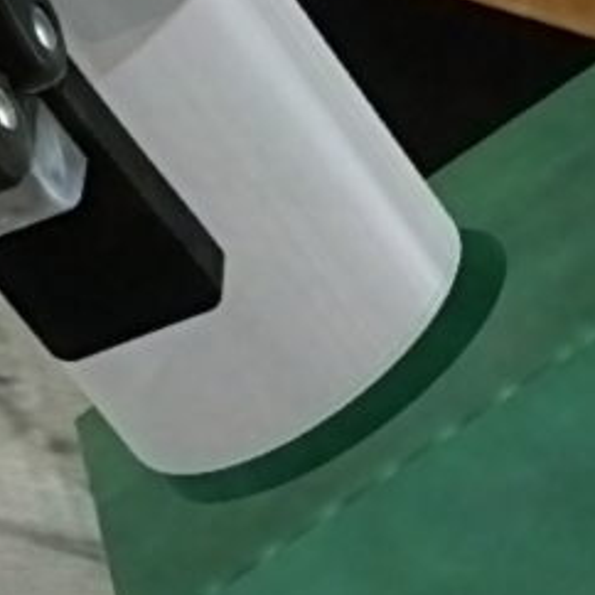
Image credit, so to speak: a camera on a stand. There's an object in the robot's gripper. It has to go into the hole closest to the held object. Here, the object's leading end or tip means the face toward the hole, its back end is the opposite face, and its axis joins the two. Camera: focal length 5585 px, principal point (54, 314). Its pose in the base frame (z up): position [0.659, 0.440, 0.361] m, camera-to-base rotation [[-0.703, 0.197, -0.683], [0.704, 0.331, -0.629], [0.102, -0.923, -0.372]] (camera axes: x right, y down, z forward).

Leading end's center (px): (299, 345)
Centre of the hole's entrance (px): (333, 364)
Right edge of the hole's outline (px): (499, 240)
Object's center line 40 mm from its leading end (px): (104, 84)
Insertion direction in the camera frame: [0.57, 0.74, 0.35]
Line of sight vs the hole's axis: 68°
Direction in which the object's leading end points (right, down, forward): [0.56, 0.74, 0.37]
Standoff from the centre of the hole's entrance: 2 mm
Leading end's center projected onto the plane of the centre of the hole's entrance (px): (309, 358)
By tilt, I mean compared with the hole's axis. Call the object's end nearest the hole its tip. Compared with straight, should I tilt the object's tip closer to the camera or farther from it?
Closer to the camera.
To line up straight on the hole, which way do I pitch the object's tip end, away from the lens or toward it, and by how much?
Toward the lens, 2°
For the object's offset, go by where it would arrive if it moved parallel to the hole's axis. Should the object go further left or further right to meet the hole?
right
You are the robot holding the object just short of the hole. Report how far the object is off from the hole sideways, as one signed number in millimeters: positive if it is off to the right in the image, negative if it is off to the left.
-2 mm
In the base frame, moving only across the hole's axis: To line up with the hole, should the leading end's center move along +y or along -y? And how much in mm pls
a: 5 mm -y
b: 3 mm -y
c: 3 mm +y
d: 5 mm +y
d
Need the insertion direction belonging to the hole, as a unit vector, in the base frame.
[-0.49, 0.43, -0.76]
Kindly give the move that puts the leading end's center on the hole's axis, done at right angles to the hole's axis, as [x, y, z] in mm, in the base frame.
[2.0, 5.4, 1.8]
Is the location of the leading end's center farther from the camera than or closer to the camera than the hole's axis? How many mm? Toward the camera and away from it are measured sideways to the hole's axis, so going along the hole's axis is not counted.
Farther, 6 mm
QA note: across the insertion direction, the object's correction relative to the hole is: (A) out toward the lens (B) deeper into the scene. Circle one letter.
A
